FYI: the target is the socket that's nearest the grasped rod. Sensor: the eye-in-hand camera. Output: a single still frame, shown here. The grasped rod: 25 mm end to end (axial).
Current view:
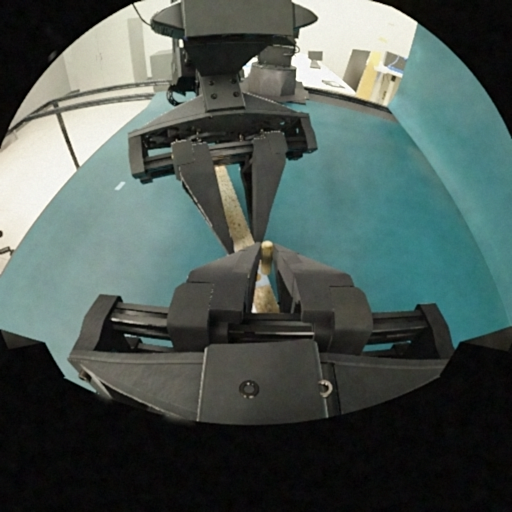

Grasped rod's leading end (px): (265,272)
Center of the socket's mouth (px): (256,277)
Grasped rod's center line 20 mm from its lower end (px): (267,249)
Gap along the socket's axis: 8.3 mm
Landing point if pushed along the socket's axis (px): (264,278)
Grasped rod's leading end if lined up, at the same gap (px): (256,270)

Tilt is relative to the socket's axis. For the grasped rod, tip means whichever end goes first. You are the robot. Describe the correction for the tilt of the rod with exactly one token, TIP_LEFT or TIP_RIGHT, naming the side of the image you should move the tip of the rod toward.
TIP_LEFT

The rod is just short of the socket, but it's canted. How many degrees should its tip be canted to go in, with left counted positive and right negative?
+4°

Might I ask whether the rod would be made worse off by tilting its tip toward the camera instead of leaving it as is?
Yes

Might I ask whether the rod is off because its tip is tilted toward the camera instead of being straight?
Yes

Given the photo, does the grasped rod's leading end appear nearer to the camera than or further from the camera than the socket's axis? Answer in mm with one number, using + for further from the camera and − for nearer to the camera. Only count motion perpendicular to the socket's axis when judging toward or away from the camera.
-0.1

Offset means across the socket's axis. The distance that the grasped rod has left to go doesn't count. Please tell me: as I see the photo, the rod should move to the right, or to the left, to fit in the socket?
To the left
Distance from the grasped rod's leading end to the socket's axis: 6.5 mm
